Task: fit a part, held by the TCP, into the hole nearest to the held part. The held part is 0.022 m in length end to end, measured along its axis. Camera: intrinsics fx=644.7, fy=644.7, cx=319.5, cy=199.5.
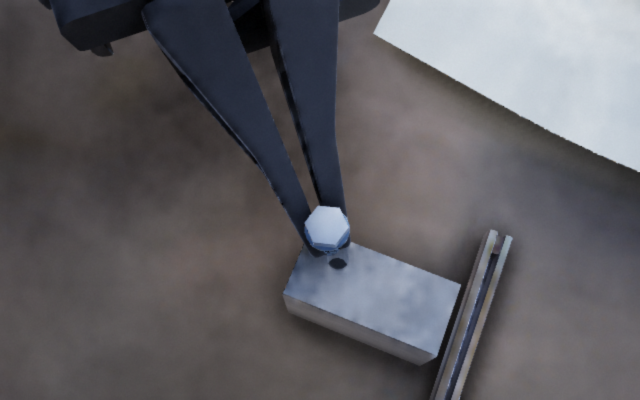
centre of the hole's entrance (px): (338, 258)
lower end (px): (329, 246)
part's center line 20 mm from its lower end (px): (326, 226)
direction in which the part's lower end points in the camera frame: [0.05, 0.33, 0.94]
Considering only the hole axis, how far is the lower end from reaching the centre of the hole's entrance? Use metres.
Can't tell exactly from nearly end-on: roughly 0.0000 to 0.0200 m. A side view would help.
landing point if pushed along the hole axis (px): (329, 255)
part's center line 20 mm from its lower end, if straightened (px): (330, 227)
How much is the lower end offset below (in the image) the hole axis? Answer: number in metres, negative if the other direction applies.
-0.0010
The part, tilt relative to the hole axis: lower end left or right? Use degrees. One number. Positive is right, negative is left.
+3
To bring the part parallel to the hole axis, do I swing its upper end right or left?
right
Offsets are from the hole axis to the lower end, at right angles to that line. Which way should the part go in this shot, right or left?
It should go right.
